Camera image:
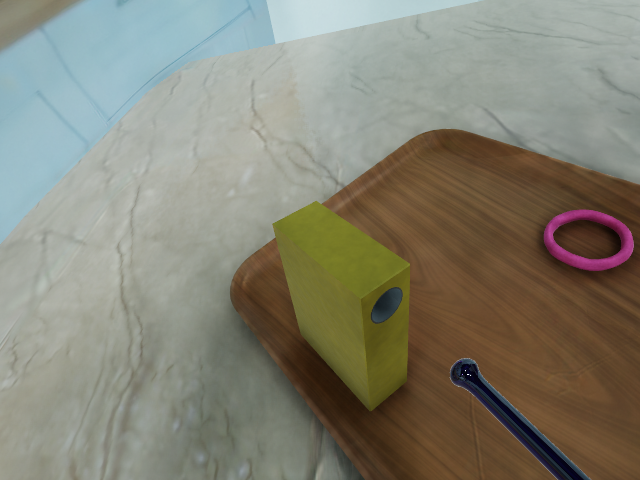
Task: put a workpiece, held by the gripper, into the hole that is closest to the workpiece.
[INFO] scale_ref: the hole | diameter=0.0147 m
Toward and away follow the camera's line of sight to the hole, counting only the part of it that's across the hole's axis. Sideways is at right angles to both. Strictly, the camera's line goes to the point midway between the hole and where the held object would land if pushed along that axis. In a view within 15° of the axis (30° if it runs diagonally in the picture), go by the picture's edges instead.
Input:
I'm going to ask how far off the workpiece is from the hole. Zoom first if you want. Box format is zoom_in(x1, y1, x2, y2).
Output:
zoom_in(340, 230, 590, 480)
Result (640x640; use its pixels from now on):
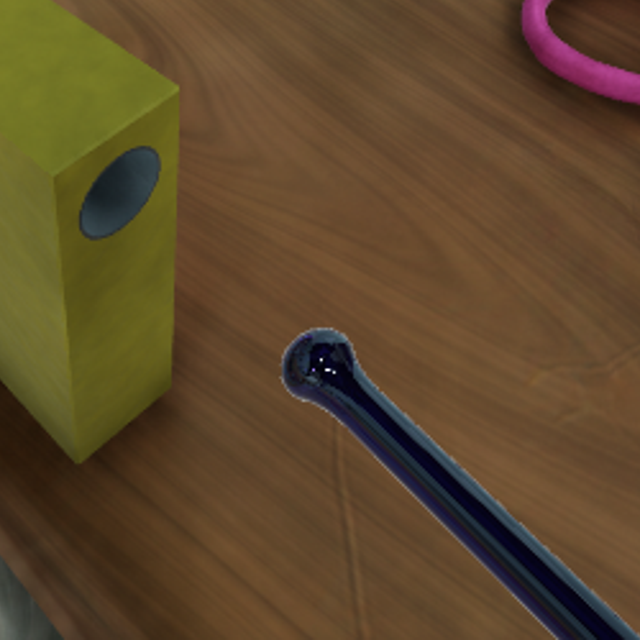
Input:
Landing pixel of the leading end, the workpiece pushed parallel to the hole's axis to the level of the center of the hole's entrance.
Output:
(139,215)
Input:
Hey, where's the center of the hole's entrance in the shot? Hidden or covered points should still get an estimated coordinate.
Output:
(120,193)
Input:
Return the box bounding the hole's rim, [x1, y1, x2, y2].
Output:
[82, 149, 157, 236]
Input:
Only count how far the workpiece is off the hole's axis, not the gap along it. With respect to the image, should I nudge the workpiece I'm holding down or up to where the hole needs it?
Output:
up
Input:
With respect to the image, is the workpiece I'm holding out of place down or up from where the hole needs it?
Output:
down
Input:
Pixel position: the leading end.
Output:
(294,342)
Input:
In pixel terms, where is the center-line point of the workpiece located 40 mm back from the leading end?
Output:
(588,628)
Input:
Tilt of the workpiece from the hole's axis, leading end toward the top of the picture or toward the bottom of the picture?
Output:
Up
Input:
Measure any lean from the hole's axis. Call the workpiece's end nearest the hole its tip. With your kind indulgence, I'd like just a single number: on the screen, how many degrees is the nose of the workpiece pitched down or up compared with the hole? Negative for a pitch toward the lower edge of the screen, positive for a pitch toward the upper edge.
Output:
+5°
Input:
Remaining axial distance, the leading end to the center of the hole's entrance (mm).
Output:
28.3 mm
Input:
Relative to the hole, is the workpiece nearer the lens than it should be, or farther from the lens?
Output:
Farther
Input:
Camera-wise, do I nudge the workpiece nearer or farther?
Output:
nearer
